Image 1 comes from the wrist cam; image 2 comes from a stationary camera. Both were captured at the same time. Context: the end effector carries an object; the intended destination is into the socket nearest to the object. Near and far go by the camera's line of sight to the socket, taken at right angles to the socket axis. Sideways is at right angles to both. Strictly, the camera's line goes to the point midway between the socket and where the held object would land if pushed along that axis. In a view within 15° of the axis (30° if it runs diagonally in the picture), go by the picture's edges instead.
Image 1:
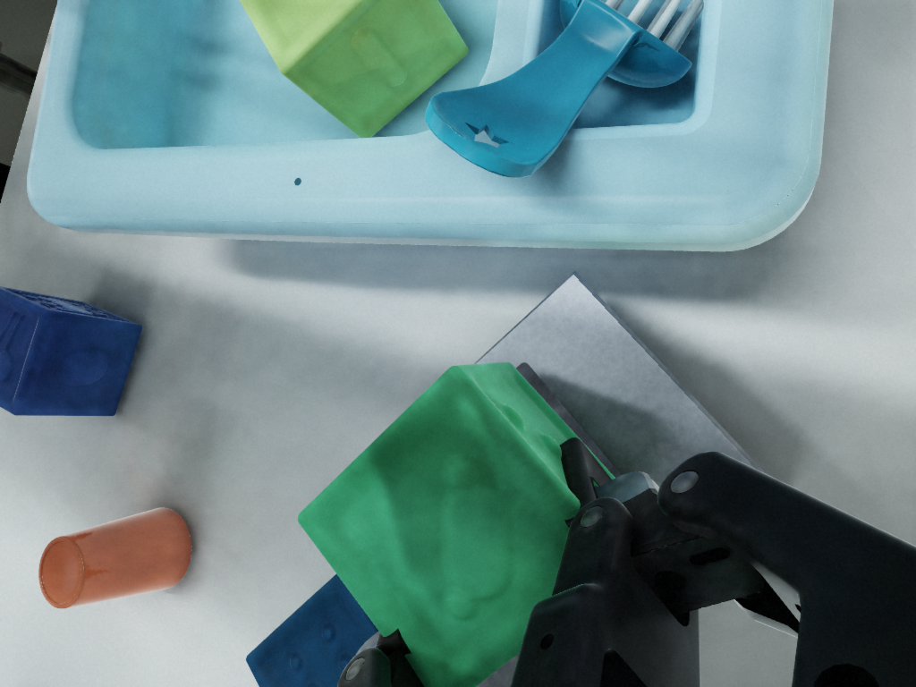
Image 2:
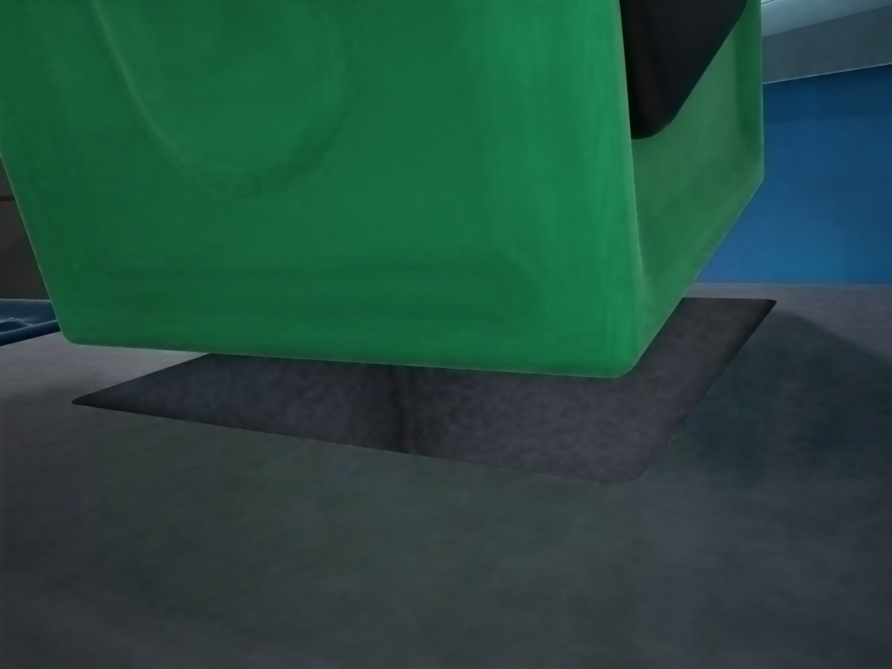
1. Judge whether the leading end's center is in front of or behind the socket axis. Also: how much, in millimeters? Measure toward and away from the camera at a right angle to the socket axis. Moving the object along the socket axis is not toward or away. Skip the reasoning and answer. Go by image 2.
0.6 mm behind
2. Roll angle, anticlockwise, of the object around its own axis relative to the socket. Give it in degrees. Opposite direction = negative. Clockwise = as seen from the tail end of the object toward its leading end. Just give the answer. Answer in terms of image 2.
1
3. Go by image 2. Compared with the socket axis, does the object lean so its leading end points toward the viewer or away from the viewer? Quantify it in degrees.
7° away
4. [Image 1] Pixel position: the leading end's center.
[503, 486]
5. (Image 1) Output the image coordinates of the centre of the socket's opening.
[514, 482]
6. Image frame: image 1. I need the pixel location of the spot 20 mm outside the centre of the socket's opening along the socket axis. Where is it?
[493, 490]
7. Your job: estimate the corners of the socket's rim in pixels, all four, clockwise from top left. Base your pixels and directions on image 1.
[405, 467], [524, 359], [643, 501], [503, 610]
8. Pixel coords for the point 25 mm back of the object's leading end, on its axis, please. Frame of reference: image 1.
[481, 507]
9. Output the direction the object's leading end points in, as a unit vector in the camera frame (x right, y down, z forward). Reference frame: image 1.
[0.30, 0.01, 0.95]
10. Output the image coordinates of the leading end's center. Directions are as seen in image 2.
[447, 260]
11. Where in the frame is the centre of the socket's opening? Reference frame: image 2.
[457, 345]
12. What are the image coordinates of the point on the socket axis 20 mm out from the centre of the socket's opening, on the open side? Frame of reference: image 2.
[440, 151]
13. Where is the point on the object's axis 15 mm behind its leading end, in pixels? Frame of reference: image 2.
[423, 112]
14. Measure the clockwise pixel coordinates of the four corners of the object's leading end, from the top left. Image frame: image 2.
[59, 350], [375, 210], [767, 187], [632, 390]
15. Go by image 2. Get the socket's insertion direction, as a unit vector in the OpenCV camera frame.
[0.09, 0.97, 0.22]
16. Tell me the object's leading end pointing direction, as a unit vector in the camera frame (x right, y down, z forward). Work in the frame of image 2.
[0.16, 0.93, 0.34]
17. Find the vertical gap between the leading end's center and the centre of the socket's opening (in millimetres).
9.0
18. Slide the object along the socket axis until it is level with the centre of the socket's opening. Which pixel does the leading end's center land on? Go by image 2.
[454, 344]
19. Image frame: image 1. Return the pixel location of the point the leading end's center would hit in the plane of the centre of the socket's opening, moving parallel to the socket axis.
[512, 483]
